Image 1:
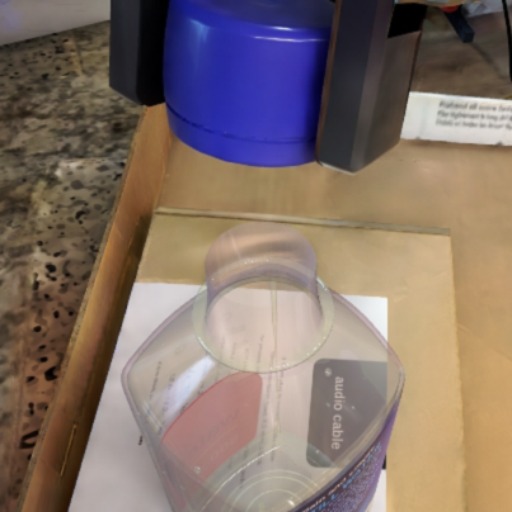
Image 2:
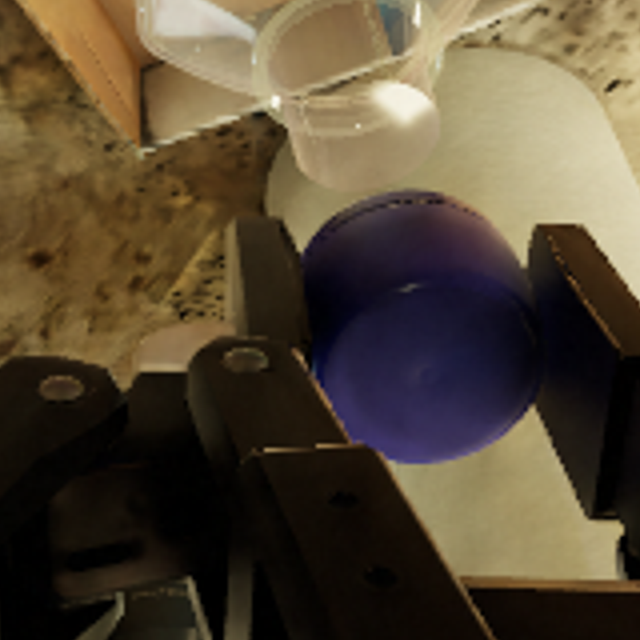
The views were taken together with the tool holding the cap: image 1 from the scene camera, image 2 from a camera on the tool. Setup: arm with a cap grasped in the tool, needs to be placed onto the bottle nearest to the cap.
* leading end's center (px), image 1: [257, 130]
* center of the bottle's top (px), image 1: [261, 261]
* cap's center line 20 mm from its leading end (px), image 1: [265, 13]
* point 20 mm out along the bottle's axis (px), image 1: [257, 195]
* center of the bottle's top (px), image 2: [366, 139]
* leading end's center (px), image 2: [401, 284]
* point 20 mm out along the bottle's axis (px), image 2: [390, 232]
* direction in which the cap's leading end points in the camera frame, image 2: [0.01, -0.48, 0.88]
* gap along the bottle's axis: 33 mm
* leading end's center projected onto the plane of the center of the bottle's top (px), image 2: [360, 124]
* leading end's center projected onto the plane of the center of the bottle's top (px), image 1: [263, 248]
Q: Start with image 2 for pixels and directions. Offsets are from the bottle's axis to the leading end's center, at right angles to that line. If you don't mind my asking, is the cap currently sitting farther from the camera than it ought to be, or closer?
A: closer
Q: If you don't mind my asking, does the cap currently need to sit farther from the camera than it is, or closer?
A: farther
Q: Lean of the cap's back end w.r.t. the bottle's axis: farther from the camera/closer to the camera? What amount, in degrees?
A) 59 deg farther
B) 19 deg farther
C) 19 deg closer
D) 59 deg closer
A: C
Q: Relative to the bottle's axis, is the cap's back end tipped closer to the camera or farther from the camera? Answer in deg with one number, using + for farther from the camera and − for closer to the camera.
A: -19
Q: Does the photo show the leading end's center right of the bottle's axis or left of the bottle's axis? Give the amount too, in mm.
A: 0 mm
